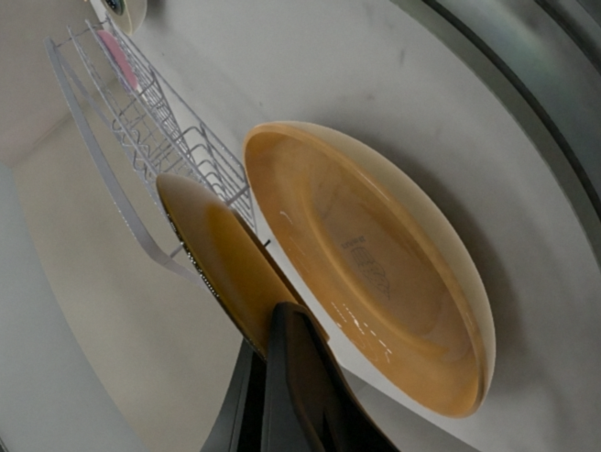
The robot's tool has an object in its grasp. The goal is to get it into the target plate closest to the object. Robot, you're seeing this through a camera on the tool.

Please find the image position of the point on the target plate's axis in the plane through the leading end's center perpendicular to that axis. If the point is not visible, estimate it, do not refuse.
[308, 313]
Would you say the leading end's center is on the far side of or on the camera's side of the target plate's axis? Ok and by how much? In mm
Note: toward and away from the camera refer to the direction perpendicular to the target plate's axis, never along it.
15 mm to the camera's side
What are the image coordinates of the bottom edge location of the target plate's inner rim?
[428, 407]
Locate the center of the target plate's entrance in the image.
[342, 287]
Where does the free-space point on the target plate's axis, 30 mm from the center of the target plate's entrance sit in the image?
[301, 319]
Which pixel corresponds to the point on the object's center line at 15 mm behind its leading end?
[258, 290]
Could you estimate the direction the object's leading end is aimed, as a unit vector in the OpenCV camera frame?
[0.81, -0.59, 0.00]
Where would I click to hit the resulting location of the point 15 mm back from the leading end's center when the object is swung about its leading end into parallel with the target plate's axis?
[258, 290]
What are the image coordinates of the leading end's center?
[282, 272]
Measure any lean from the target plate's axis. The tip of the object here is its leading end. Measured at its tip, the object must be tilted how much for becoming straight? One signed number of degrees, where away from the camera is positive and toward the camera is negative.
+7°
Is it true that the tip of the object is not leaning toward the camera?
No
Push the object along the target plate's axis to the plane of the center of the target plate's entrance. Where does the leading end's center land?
[319, 245]
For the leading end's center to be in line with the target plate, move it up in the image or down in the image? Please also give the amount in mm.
26 mm down
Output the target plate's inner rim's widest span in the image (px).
346
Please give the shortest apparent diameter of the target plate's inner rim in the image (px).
111
